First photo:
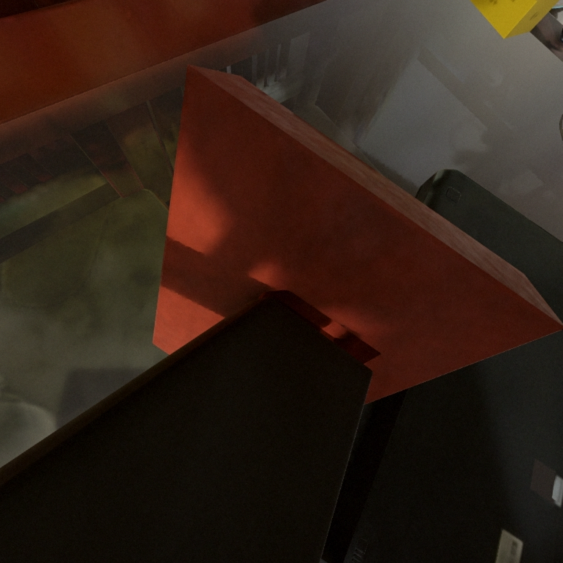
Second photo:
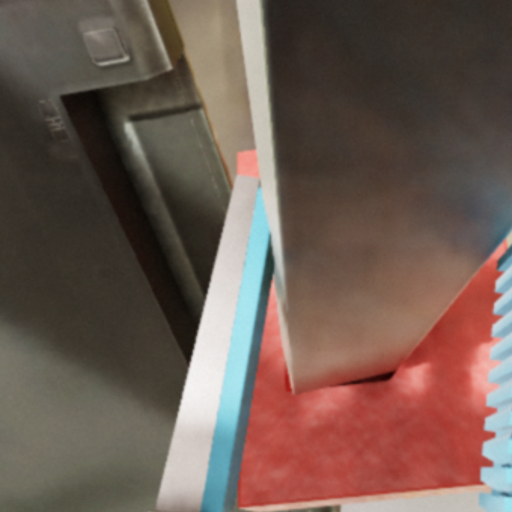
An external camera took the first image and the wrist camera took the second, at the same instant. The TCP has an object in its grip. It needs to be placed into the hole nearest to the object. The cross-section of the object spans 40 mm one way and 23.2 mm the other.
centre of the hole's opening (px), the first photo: x=307, y=334
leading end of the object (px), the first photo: x=294, y=349
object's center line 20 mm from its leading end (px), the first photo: x=255, y=397
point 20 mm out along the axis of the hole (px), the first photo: x=286, y=386
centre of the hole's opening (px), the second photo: x=344, y=349
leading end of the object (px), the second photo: x=347, y=345
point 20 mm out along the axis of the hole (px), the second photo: x=332, y=331
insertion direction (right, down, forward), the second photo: [0.14, 0.37, 0.92]
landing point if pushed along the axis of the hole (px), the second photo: x=352, y=353
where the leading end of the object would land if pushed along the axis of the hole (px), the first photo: x=303, y=327

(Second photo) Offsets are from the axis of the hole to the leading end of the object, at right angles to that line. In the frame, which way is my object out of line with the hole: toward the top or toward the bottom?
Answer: bottom

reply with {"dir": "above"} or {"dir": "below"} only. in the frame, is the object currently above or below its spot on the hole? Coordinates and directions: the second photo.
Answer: {"dir": "below"}

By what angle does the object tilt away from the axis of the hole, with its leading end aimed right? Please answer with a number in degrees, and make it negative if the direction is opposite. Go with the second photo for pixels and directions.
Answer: -14

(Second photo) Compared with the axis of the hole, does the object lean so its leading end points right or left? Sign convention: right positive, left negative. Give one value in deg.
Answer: -14

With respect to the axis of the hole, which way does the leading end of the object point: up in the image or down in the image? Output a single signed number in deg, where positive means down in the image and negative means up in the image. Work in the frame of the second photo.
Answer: -5

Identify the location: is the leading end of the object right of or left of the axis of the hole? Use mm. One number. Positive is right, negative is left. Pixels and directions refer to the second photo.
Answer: 2.6

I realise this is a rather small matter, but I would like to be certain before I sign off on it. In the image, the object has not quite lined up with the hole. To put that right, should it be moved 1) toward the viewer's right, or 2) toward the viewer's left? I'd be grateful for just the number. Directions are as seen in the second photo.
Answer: 2

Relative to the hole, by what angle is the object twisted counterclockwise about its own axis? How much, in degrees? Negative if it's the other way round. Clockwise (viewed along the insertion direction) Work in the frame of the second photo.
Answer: 10

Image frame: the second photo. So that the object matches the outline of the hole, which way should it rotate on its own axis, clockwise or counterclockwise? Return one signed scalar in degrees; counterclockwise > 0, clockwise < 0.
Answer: -10

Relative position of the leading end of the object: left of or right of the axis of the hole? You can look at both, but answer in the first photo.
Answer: left
